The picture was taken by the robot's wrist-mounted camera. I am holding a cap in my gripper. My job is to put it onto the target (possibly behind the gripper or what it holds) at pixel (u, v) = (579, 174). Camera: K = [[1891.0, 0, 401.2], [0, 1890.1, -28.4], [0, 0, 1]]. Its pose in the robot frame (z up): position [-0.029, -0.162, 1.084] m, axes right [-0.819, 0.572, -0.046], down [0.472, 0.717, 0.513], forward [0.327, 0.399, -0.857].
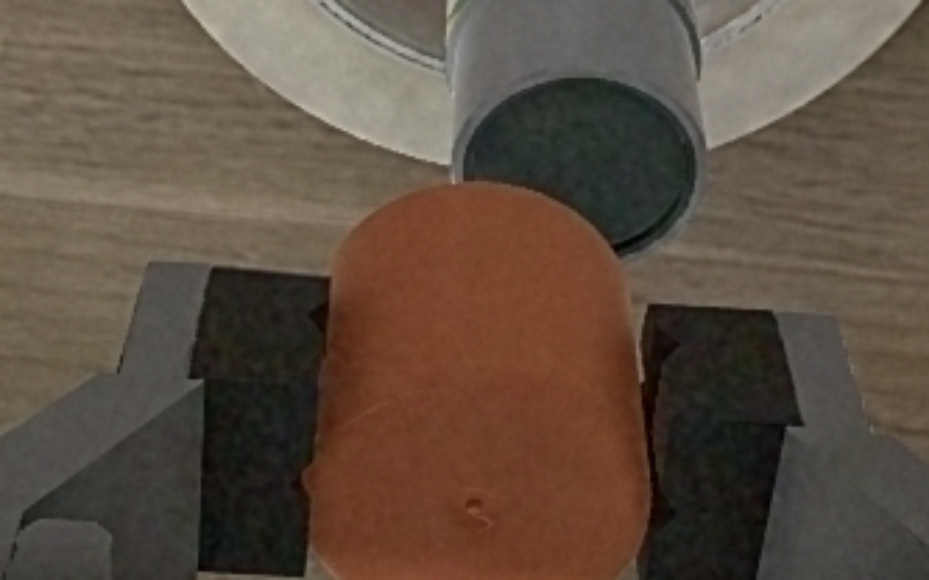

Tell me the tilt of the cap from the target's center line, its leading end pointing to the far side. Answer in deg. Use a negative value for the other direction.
4

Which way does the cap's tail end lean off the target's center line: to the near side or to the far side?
near side

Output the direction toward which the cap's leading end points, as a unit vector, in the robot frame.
[0.04, 0.05, -1.00]

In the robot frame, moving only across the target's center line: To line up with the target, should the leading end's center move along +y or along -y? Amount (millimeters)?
5.7 mm +y

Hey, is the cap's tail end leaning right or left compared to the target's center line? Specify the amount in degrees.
1° right

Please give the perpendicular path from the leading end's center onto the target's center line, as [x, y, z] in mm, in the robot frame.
[-7.8, 5.7, 0.0]

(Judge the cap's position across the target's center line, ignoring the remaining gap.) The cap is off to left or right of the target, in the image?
Left

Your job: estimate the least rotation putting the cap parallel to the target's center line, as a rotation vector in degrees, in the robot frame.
[-3, 3, 0]

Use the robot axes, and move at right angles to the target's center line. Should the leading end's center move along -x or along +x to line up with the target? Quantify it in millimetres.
7.8 mm -x

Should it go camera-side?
No.

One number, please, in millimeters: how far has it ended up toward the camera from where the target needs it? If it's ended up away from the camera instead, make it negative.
+0.7 mm
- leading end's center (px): [474, 310]
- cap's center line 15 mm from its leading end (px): [474, 428]
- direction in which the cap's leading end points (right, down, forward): [0.04, -0.46, 0.89]
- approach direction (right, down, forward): [0.05, -0.51, 0.86]
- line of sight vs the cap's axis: 37°
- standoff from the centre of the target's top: 20.0 mm
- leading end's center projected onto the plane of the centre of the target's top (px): [477, 169]
